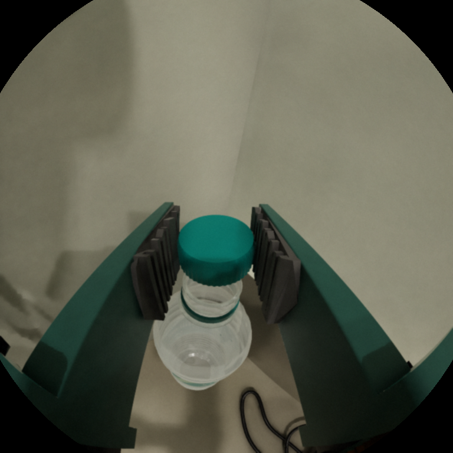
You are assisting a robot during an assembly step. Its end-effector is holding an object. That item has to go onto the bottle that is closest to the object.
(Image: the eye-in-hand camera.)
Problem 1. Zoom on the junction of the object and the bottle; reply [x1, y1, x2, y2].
[150, 200, 270, 320]
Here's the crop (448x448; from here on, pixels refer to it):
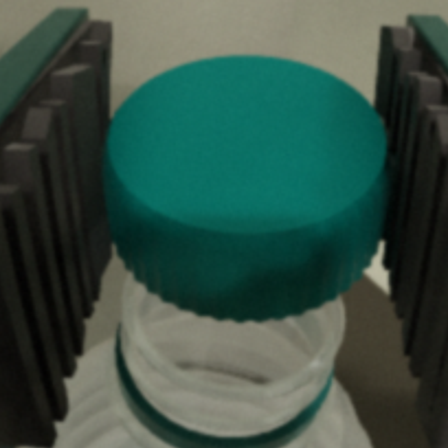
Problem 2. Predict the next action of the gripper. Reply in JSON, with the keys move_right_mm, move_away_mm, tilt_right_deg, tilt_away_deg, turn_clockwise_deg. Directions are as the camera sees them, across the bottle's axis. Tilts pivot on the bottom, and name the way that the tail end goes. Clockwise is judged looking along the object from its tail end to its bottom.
{"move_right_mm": 0.7, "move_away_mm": -4.5, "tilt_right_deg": 7, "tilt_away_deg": 1, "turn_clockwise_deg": 0}
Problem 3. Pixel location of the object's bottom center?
(246, 210)
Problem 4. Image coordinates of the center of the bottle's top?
(235, 299)
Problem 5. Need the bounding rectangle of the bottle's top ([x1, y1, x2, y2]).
[122, 218, 346, 398]
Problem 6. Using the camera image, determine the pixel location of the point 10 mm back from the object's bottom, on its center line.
(247, 144)
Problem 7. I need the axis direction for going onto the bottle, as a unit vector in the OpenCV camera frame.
[-0.17, 0.80, 0.57]
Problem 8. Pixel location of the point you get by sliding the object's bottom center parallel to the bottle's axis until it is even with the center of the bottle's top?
(235, 270)
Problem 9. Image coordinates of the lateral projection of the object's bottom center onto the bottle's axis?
(247, 239)
